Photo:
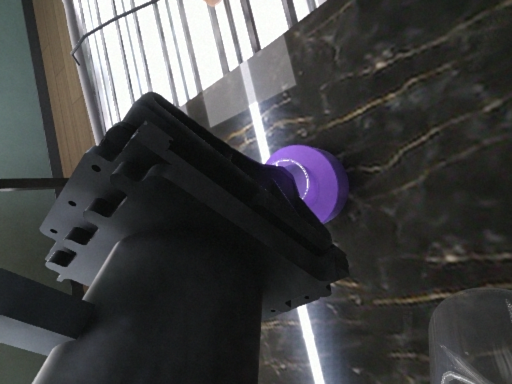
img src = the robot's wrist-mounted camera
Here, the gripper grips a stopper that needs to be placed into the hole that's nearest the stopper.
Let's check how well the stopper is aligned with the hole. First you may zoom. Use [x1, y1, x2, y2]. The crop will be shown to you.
[260, 110, 370, 220]
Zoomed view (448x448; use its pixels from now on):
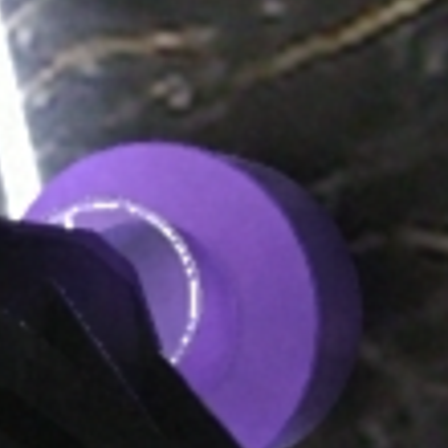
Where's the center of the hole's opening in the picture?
[140, 320]
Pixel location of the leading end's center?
[109, 295]
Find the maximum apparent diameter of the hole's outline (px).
199
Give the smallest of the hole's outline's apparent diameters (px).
183
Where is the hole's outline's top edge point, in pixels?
[131, 221]
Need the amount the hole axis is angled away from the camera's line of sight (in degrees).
24
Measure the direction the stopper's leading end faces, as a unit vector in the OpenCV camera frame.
[0.51, -0.19, 0.84]
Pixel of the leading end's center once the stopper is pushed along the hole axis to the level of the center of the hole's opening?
[121, 294]
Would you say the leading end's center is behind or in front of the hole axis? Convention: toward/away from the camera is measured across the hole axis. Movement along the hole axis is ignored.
behind
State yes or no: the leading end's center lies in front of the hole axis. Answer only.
no
